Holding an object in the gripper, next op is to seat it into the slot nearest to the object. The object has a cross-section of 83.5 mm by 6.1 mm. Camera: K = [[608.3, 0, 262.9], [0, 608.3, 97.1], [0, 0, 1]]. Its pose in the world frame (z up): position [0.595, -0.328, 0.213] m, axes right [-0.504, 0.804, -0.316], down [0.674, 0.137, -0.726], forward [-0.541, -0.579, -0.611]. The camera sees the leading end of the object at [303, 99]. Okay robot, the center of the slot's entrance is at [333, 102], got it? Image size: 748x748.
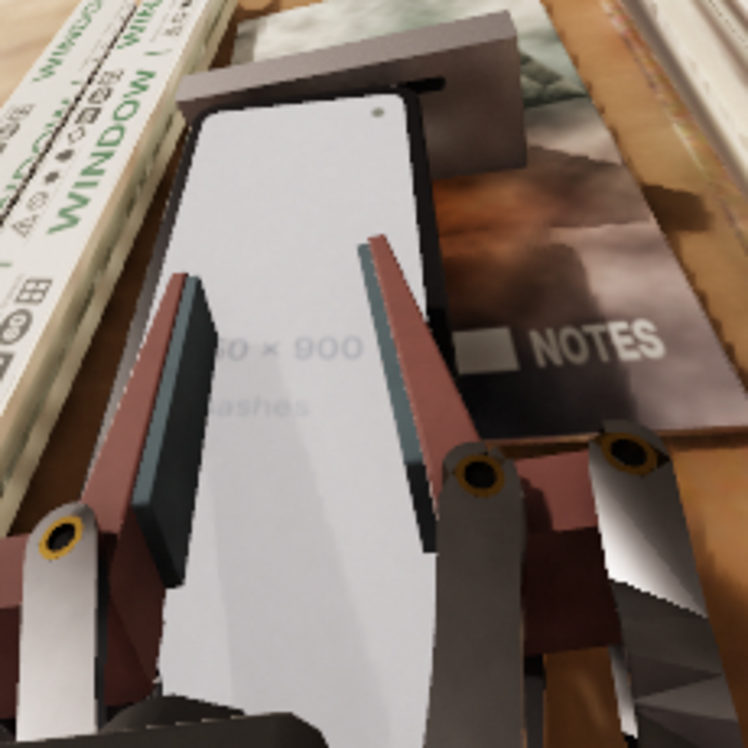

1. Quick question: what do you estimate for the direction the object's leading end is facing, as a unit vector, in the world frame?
[-0.90, -0.44, -0.04]

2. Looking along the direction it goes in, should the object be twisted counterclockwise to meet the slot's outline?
Yes.

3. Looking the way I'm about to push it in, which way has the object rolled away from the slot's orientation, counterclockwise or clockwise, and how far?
Clockwise, 5°.

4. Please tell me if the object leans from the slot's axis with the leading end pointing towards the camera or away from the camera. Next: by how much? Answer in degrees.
2° away

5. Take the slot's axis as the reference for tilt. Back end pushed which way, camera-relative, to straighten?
Away from the camera.

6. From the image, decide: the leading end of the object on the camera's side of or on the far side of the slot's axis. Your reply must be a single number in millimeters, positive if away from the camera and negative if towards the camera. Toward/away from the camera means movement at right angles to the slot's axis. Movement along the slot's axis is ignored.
-6.2

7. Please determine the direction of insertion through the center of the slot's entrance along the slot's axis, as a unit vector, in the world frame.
[-0.90, -0.45, 0.00]

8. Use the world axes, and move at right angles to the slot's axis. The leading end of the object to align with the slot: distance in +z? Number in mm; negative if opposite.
-9.3

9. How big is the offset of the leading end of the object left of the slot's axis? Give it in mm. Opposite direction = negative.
11.6

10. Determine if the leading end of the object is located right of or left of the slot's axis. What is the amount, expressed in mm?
11.6 mm left

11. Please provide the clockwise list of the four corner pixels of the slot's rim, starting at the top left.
[228, 114], [445, 74], [447, 89], [234, 126]

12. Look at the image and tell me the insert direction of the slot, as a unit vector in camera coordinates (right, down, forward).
[0.09, -0.66, 0.74]

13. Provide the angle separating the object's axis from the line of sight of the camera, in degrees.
40

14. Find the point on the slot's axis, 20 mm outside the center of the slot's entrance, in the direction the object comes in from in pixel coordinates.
[333, 139]

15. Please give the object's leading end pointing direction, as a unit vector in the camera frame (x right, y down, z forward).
[0.11, -0.63, 0.77]

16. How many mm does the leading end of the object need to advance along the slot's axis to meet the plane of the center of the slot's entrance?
5.7 mm

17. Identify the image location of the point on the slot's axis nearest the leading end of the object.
[333, 112]

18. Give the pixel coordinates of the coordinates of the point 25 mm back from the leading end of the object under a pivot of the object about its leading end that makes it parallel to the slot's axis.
[299, 147]

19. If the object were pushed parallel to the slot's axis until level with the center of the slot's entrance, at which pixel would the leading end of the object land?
[303, 89]
